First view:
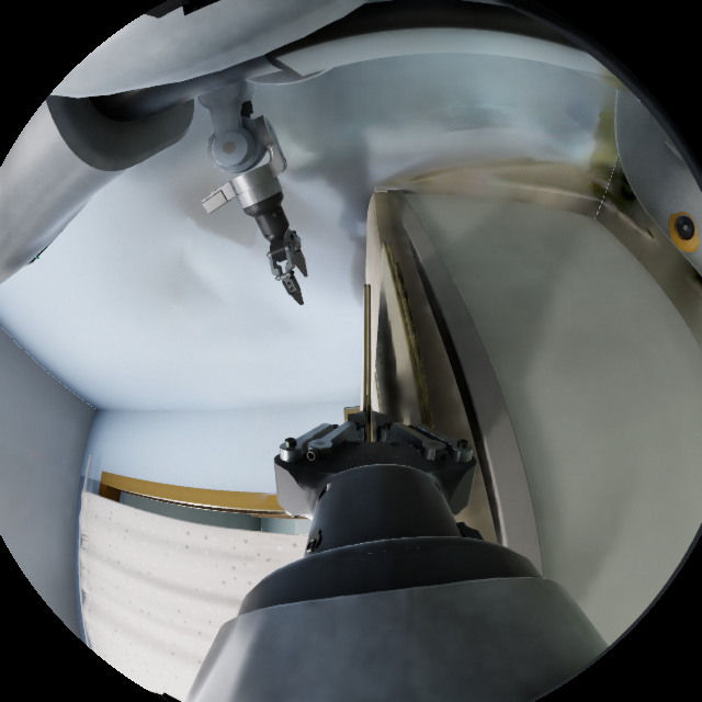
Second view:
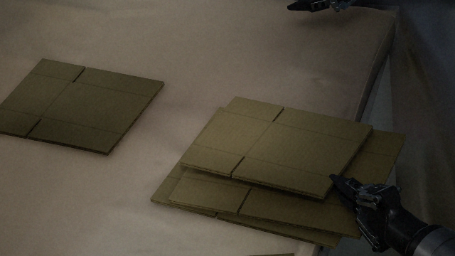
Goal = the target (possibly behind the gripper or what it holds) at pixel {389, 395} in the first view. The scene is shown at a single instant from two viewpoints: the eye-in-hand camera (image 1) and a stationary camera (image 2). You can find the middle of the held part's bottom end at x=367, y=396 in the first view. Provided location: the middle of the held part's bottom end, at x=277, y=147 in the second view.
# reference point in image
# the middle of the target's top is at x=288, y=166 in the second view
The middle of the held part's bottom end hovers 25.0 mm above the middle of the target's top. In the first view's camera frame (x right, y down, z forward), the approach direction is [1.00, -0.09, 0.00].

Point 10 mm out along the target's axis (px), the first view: x=381, y=396
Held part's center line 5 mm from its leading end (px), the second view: x=277, y=144
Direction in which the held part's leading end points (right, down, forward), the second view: [0.04, 0.83, 0.55]
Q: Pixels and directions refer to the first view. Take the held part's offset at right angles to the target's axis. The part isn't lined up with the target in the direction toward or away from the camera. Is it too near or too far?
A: Too far
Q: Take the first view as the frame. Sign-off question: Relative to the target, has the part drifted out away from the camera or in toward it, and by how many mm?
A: Out away from the camera, 18.4 mm
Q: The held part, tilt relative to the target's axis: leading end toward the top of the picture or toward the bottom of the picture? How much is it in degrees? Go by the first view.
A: Down, 7 deg
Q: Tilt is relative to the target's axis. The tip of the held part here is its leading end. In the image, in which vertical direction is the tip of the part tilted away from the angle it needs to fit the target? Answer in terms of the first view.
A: Down
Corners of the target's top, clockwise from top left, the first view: x=382, y=240, x=431, y=485, x=389, y=487, x=374, y=365
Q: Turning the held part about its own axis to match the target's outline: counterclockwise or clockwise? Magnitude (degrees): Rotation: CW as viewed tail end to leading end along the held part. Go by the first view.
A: Counterclockwise, 3 deg
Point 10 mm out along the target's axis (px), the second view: x=287, y=161
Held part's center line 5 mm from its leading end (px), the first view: x=363, y=396
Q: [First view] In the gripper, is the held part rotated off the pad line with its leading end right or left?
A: Right
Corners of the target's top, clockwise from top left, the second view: x=225, y=105, x=407, y=133, x=359, y=236, x=166, y=200
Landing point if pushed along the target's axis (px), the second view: x=278, y=161
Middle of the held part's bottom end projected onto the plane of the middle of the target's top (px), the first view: x=387, y=394
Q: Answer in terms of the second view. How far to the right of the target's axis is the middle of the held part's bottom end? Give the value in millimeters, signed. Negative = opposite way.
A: -12.1
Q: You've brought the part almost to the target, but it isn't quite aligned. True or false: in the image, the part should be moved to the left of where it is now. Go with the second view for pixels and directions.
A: False
